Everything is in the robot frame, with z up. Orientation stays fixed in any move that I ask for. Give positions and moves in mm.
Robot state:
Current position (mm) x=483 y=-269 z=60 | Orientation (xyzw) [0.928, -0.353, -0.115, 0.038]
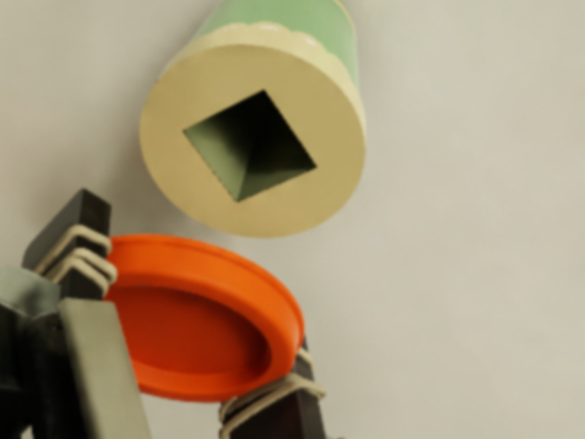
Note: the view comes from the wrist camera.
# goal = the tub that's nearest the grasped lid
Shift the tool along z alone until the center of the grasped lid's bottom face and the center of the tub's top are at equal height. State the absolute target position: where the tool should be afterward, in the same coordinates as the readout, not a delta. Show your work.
Now at x=483 y=-269 z=60
Move by x=0 y=0 z=-22
x: 483 + 0 = 483
y: -269 + 0 = -269
z: 60 - 22 = 38
Final answer: x=483 y=-269 z=38
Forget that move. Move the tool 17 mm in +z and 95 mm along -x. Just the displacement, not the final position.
x=-95 y=0 z=17
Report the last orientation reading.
[0.928, -0.353, -0.115, 0.038]
